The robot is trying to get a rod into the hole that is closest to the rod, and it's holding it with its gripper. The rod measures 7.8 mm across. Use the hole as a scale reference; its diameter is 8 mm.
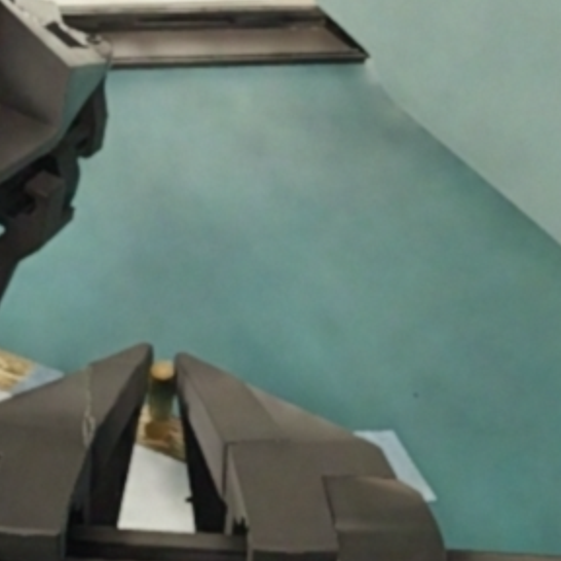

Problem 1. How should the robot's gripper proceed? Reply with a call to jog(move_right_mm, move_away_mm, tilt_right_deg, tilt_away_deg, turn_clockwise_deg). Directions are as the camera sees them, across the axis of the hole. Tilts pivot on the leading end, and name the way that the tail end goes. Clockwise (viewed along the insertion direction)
jog(-0.6, -3.3, 0, 11, 0)
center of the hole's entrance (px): (156, 430)
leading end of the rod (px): (159, 414)
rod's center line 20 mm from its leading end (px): (162, 378)
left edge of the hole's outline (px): (143, 429)
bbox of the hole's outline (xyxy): [143, 420, 169, 440]
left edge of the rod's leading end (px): (147, 413)
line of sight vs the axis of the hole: 39°
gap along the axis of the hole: 3.4 mm
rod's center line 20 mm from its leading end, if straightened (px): (163, 368)
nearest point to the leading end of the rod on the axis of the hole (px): (157, 422)
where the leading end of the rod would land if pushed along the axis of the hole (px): (159, 422)
